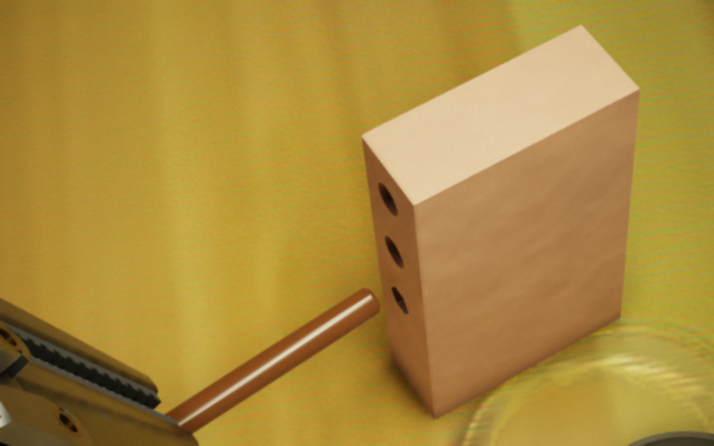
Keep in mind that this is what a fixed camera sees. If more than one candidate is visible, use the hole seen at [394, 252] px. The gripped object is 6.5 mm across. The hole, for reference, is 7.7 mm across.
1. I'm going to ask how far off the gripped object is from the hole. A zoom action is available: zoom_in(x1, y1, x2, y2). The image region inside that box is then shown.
zoom_in(250, 160, 490, 400)
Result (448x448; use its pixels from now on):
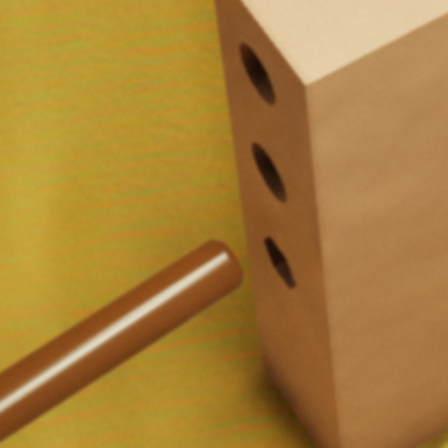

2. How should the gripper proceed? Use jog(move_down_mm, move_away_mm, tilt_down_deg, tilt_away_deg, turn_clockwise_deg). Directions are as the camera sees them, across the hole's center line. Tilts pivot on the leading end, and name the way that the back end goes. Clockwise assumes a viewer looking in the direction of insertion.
jog(-6.6, -1.2, -5, 4, 0)

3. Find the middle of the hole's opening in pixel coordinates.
(269, 172)

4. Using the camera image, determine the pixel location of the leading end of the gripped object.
(230, 259)

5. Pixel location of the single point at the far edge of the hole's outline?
(262, 176)

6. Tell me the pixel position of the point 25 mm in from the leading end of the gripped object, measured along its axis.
(46, 377)

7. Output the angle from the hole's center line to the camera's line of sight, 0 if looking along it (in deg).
76 deg

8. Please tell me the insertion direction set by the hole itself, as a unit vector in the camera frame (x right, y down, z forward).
[0.87, -0.45, 0.23]

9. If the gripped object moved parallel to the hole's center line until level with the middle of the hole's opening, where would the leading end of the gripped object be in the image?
(294, 225)
